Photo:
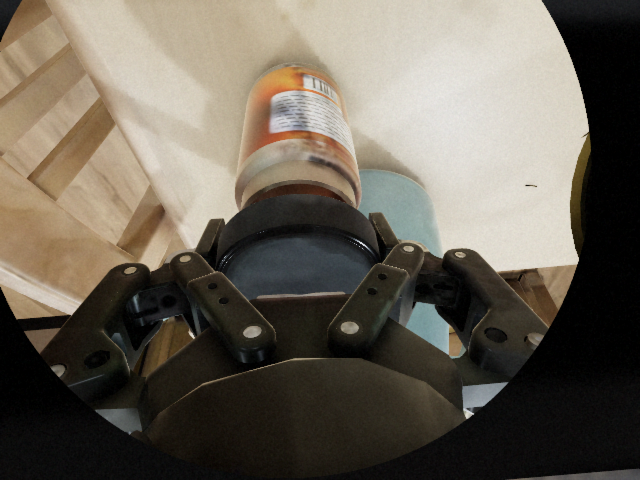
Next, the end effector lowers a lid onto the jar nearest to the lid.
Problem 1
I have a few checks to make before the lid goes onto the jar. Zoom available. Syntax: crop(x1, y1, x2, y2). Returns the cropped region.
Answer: crop(150, 60, 410, 320)
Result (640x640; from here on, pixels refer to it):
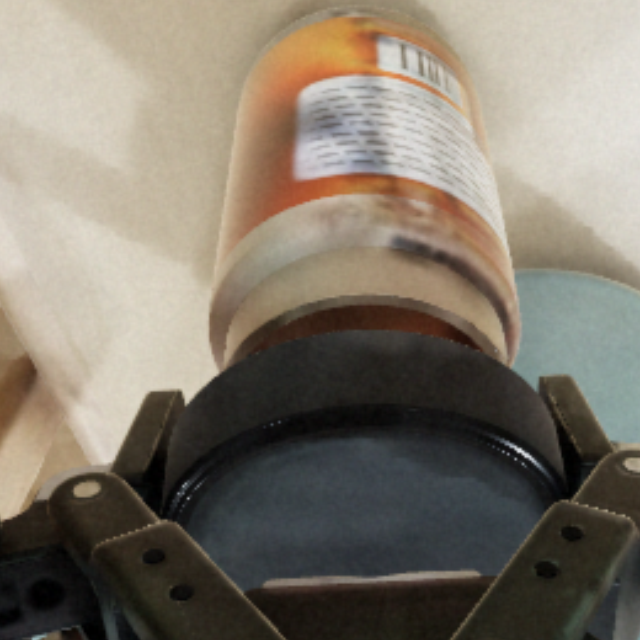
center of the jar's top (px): (367,406)
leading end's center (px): (366,471)
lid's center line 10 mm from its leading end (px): (368,513)
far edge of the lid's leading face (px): (368,574)
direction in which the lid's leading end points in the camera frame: [-0.07, -0.76, 0.64]
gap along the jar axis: 31 mm
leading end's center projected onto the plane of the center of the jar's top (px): (363,359)
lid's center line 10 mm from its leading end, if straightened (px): (367,513)
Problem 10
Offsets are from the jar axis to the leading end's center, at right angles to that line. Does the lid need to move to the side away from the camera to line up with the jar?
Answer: Yes
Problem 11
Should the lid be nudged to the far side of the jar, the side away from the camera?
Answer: Yes
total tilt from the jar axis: 1 deg
